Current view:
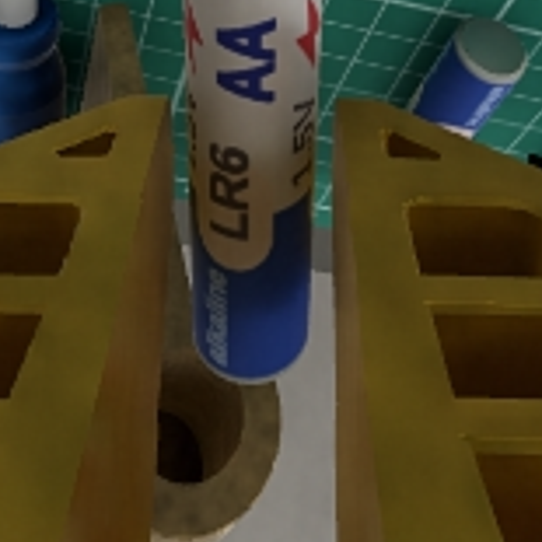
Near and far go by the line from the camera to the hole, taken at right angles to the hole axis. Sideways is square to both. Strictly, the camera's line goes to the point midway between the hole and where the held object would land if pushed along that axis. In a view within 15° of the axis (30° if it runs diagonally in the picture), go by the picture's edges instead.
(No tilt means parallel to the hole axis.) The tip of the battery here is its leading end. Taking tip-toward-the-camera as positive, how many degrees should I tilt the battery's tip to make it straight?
-10.6 degrees
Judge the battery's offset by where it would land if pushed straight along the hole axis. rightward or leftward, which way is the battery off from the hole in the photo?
rightward
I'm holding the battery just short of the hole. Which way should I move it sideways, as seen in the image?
Left.
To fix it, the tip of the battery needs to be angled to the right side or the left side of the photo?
It needs to be angled to the left side.
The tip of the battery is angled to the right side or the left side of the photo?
It is angled to the right side.
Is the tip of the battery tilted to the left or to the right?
The tip is tilted to the right.
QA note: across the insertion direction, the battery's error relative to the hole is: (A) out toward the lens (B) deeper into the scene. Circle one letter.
B
